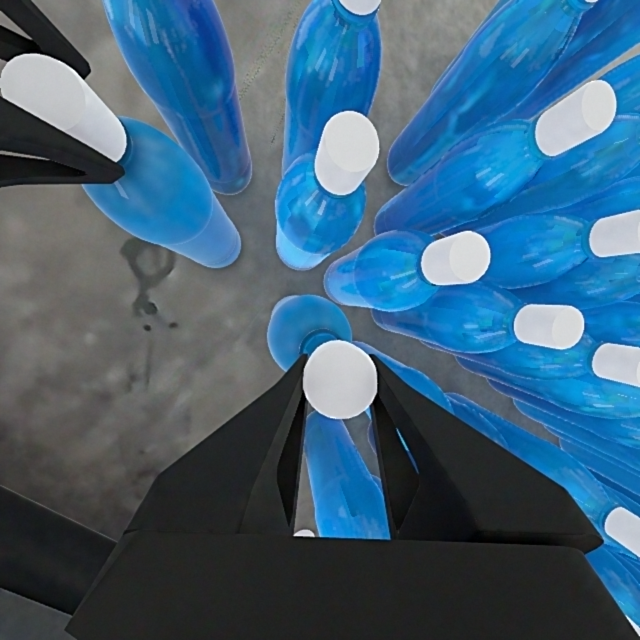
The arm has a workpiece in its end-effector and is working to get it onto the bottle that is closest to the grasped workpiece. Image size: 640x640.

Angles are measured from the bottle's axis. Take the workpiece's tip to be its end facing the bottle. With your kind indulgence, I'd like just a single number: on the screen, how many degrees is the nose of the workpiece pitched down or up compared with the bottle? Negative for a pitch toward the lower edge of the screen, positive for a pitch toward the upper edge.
-8°

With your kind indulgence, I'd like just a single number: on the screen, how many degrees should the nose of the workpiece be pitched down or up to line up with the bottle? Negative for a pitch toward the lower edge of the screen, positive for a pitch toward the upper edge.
+8°

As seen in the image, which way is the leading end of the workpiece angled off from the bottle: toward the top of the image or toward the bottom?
bottom

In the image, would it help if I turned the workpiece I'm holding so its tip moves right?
No
